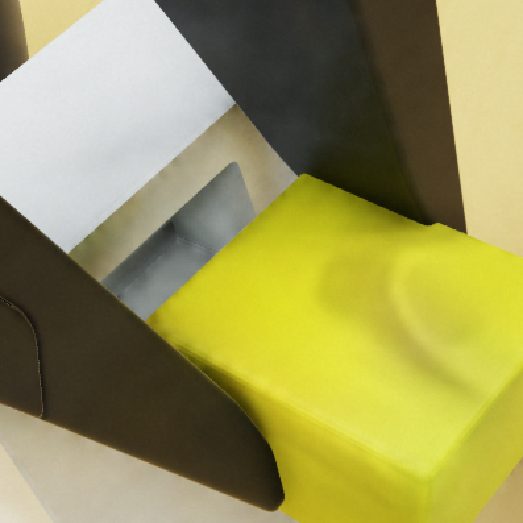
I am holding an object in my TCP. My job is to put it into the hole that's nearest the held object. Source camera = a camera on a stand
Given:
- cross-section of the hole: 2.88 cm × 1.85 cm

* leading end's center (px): x=231, y=298
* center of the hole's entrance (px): x=176, y=299
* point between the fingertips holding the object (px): x=347, y=350
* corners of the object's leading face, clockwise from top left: x=130, y=320, x=307, y=161, x=315, y=280, x=155, y=437
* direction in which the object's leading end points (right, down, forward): [-0.77, -0.39, 0.51]
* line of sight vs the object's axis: 60 degrees
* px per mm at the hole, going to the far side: 6.1
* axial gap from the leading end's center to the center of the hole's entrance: 10.2 mm
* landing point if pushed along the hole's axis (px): x=167, y=270
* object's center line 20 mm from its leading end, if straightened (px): x=380, y=363
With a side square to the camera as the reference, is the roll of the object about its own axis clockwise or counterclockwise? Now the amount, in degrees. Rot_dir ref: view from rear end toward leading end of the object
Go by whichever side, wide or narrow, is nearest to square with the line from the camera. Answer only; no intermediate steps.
36 degrees clockwise
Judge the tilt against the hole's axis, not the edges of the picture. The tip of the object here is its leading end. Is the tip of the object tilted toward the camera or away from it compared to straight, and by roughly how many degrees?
Toward the camera, 11°
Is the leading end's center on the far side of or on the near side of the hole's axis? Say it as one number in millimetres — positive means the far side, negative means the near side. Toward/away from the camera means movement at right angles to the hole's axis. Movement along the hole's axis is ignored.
-3.2
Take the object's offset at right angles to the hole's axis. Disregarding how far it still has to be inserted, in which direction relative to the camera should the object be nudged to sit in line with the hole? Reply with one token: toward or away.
away
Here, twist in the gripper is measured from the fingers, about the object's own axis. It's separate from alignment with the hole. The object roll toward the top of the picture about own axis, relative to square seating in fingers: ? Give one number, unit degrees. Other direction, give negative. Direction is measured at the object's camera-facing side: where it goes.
+16
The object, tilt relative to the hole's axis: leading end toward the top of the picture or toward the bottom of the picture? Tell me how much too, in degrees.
3 degrees up
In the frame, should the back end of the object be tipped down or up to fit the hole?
up
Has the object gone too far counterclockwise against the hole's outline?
No
